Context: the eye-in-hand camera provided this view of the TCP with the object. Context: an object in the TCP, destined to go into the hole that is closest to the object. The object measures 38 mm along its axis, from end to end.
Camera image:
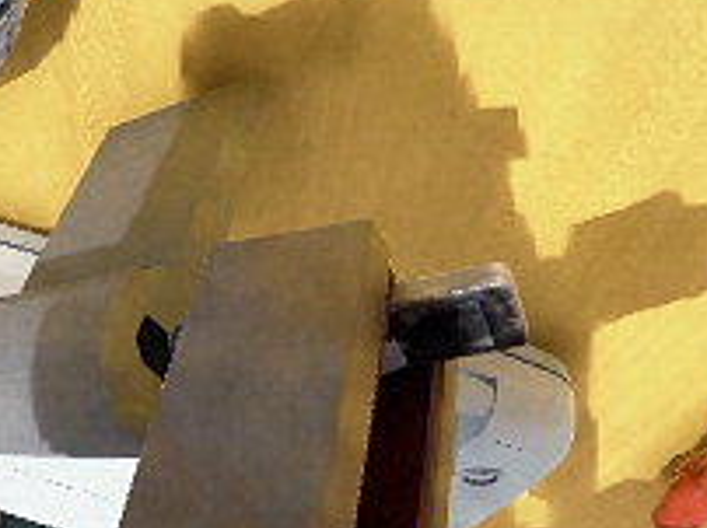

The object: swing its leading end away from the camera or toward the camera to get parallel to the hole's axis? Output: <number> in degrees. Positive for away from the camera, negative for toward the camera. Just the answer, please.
5
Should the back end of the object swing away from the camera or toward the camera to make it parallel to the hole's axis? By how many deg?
5 degrees toward
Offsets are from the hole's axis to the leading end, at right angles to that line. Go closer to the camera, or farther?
Farther.
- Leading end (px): (191, 361)
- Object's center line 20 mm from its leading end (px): (354, 337)
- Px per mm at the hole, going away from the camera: 5.1
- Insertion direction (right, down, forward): [-0.86, 0.25, 0.45]
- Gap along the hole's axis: 6.7 mm
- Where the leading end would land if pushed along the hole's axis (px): (148, 366)
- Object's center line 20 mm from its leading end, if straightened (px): (347, 339)
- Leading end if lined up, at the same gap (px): (213, 355)
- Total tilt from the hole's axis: 5 degrees
